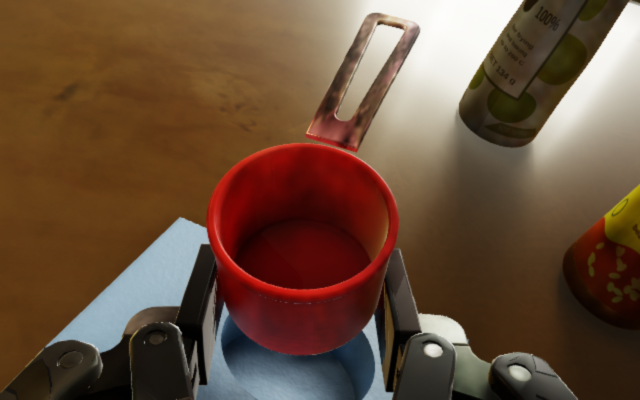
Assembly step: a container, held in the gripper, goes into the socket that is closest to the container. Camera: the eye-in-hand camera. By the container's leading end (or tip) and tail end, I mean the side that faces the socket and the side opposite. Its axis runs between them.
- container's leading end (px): [301, 280]
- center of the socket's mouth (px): [300, 346]
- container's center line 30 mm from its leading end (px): [303, 225]
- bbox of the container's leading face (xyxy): [222, 216, 379, 356]
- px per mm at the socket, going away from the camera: 2.2
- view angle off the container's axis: 29°
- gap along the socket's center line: 28.5 mm
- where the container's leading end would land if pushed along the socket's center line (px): [279, 341]
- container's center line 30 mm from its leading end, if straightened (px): [329, 203]
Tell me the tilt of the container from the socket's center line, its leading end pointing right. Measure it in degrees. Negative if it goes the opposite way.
+9
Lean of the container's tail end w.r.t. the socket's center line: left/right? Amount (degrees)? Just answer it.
left, 9°
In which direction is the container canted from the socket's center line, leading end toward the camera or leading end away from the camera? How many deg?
away, 23°
